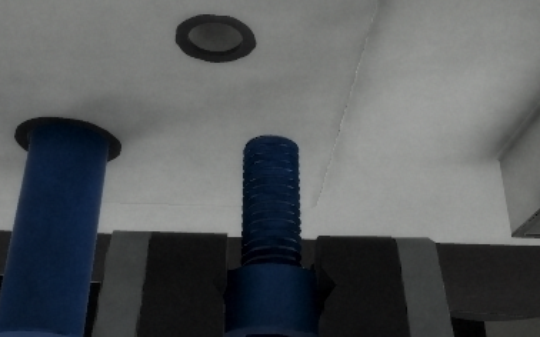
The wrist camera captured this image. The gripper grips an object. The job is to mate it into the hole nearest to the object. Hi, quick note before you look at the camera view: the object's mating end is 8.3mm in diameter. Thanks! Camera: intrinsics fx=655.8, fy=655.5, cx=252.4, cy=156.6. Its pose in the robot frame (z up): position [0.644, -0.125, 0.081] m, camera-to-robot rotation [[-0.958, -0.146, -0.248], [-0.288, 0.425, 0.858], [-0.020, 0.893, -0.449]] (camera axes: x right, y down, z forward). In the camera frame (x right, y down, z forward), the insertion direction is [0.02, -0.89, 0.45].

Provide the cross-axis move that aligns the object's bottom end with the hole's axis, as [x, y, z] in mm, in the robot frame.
[8.8, 2.4, 0.0]
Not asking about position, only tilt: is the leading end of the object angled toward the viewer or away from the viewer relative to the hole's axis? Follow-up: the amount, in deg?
Away, 3.9°
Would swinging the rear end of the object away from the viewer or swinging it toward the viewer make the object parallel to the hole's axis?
Away
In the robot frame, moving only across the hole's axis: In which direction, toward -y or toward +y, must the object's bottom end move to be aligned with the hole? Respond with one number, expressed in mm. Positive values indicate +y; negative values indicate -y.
2.4
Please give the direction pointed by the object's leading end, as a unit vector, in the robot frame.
[-0.02, 0.07, -1.00]
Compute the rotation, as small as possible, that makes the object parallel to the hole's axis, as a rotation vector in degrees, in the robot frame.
[-4, -1, 0]
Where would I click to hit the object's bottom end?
(271, 147)
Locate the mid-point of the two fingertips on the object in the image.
(270, 247)
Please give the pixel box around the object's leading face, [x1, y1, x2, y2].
[243, 132, 299, 161]
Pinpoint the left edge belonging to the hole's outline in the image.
(187, 38)
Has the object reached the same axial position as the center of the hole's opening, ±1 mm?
No
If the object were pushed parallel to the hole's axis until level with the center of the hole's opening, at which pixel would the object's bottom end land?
(272, 41)
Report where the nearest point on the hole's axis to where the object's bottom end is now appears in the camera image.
(209, 146)
